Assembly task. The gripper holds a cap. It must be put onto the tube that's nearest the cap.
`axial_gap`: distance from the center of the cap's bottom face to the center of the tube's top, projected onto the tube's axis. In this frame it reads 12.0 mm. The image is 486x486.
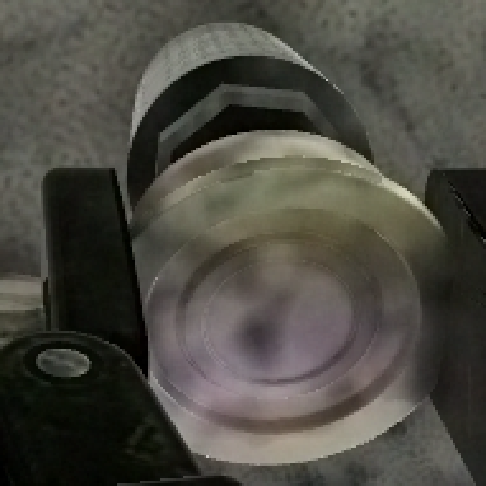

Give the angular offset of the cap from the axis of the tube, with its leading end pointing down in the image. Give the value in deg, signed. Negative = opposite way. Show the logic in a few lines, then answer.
Leading end at (263, 249)
10 mm back along its center line: (276, 308)
If it were straight, that would be at (269, 268)
The difference has a component of 41.1 px down in the image
At about 10.21 px/mm, that's 41.1 / 10.21 = 4.0 mm
Its tail end leans asin(4.0 / 10) = 24° that way, so its leading end points up in the image
=> -24
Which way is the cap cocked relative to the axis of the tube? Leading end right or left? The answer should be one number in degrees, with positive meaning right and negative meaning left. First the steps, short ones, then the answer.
Leading end at (263, 249)
10 mm back along its center line: (276, 308)
If it were straight, that would be at (269, 268)
The difference has a component of 8.1 px right
At about 10.5 px/mm, that's 8.1 / 10.5 = 0.8 mm
Its tail end leans asin(0.8 / 10) = 5° that way, so its leading end points left
=> -5
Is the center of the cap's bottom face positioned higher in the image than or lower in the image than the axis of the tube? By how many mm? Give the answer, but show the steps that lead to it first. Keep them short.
Leading end at (263, 249), tube at (256, 195)
Gap along the axis ≈ 12.0 mm
Pushed straight on, it lands at (256, 228)
Its miss has a component of 33.3 px down in the image
Scale that way ≈ 9.08 px/mm
Offset = 33.3 / 9.08 = 3.7 mm
=> 3.7 mm lower
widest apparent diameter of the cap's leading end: 284 px
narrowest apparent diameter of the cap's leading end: 230 px
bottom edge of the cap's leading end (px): (253, 361)
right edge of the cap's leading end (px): (405, 245)
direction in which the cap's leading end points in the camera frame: [0.01, -0.51, 0.86]
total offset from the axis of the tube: 3.7 mm
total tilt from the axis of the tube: 24°
